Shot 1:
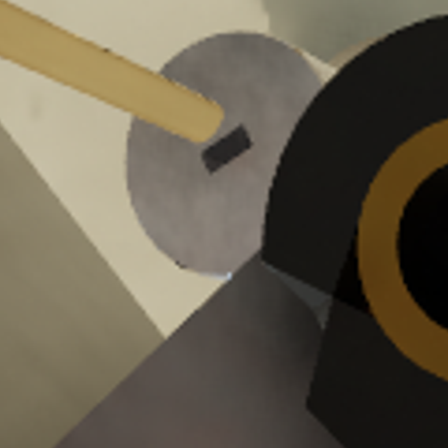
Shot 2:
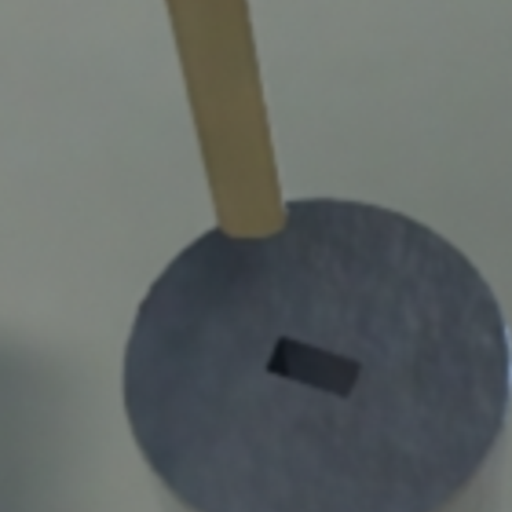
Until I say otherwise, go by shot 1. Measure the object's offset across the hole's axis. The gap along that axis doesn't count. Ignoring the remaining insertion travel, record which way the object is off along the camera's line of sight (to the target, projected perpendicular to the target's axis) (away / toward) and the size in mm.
Toward, 5.8 mm
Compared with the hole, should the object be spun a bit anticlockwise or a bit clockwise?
clockwise
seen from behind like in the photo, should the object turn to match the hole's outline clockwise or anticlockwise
clockwise
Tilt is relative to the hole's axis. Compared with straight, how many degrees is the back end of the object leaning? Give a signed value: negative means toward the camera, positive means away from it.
-2°
